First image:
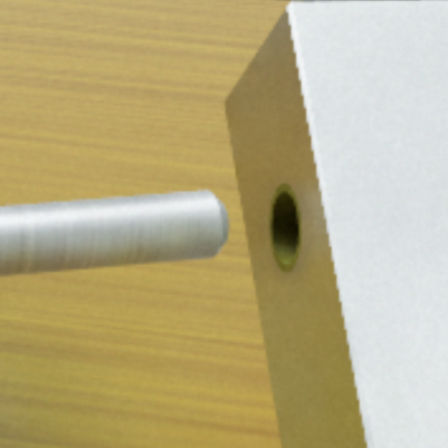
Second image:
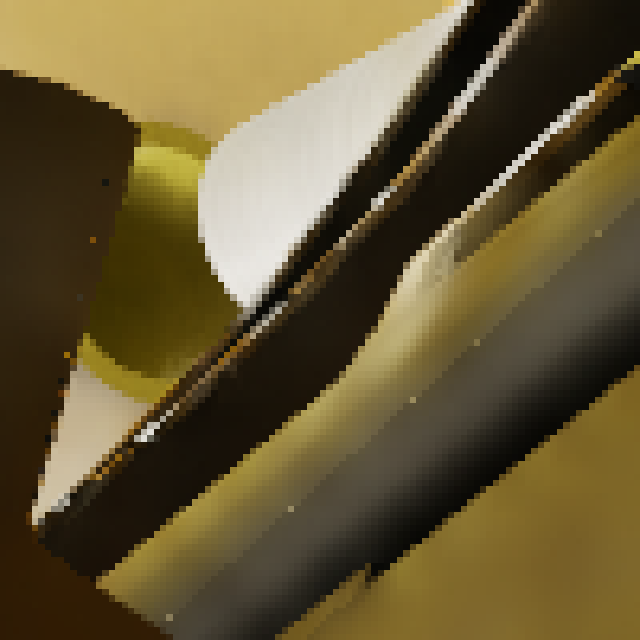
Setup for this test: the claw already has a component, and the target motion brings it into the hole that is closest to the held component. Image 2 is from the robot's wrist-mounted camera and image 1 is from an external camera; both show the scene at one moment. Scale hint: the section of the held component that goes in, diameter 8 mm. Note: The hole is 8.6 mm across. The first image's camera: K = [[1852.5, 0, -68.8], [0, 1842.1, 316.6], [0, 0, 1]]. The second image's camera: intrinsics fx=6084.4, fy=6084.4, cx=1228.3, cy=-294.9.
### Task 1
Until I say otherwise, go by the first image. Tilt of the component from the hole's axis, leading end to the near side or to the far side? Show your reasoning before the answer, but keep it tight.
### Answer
Leading end at (220, 223)
20 mm back along its center line: (57, 236)
If it were straight, that would be at (54, 229)
The difference has a component of 2.3 px to the near side
At about 2.07 px/mm, that's 2.3 / 2.07 = 1.1 mm
Its back end leans asin(1.1 / 20) = 3° that way, so its leading end points to the far side
So: Far side
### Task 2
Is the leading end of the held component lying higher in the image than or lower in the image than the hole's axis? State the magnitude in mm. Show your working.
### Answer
Leading end at (220, 223), hole at (285, 227)
Gap along the axis ≈ 7.9 mm
Pushed straight in, it lands at (284, 220)
Its miss has a component of 7.1 px toward the top of the picture
Scale that way ≈ 8.47 px/mm
Offset = 7.1 / 8.47 = 0.8 mm
So: 0.8 mm higher
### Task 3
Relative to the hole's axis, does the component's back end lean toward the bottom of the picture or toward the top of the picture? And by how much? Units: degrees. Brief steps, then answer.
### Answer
Leading end at (220, 223)
20 mm back along its center line: (57, 236)
If it were straight, that would be at (54, 229)
The difference has a component of 7.2 px toward the bottom of the picture
At about 8.68 px/mm, that's 7.2 / 8.68 = 0.8 mm
Its back end leans asin(0.8 / 20) = 2° that way, so its leading end points toward the top of the picture
So: 2 deg down
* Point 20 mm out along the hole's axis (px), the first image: (120, 234)
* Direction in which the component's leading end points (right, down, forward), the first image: [0.97, -0.09, 0.22]
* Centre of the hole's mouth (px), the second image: (160, 262)
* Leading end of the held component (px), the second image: (275, 235)
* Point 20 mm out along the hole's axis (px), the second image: (484, 136)
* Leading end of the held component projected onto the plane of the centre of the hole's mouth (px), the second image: (153, 282)
